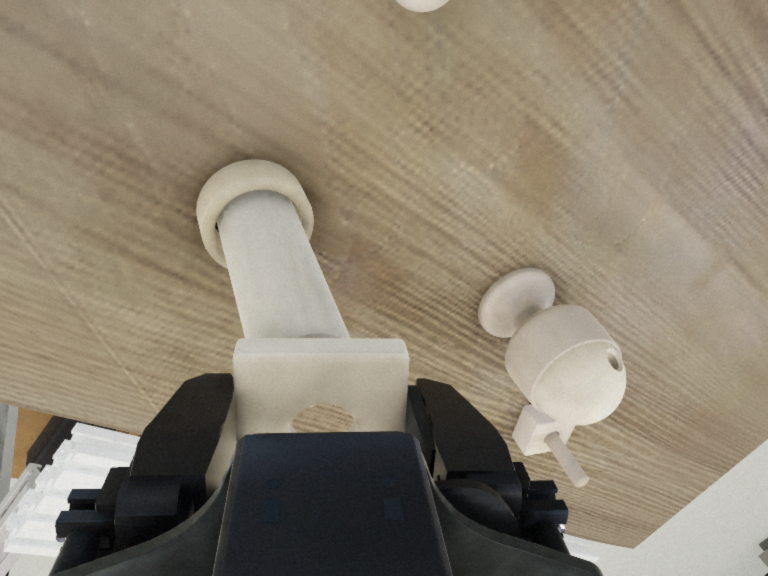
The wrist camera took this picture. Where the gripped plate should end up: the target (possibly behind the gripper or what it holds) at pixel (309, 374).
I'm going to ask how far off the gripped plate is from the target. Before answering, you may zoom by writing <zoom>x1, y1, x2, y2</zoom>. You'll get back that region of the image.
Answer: <zoom>180, 260, 450, 530</zoom>
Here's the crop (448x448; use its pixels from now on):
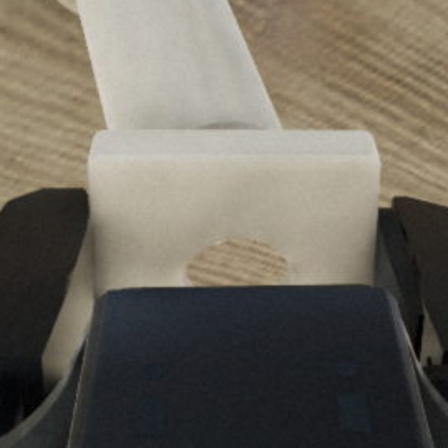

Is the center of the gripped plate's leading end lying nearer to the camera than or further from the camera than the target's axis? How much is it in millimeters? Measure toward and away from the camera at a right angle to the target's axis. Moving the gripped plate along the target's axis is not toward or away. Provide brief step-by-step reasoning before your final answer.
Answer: Leading end at (234, 253), target at (214, 189)
Gap along the axis ≈ 12.7 mm
Pushed straight on, it lands at (214, 198)
Its miss has a component of 8.6 px further from the camera
Scale that way ≈ 4.0 px/mm
Offset = 8.6 / 4.0 = 2.2 mm
Answer: 2.2 mm further

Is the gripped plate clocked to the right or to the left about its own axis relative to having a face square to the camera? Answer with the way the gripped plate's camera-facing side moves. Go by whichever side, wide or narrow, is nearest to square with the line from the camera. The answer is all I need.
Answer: Right

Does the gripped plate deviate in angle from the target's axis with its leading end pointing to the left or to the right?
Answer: Right

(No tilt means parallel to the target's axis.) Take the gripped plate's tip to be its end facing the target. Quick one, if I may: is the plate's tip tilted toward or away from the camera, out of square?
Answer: Away

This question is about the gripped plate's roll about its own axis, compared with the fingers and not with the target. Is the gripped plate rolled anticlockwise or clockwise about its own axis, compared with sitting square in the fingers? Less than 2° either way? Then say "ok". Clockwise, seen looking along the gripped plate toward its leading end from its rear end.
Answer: ok
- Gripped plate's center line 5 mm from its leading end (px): (235, 270)
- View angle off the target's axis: 47°
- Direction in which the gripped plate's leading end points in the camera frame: [-0.10, -0.37, 0.92]
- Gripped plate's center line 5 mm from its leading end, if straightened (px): (242, 276)
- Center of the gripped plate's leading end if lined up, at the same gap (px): (234, 244)
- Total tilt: 21°
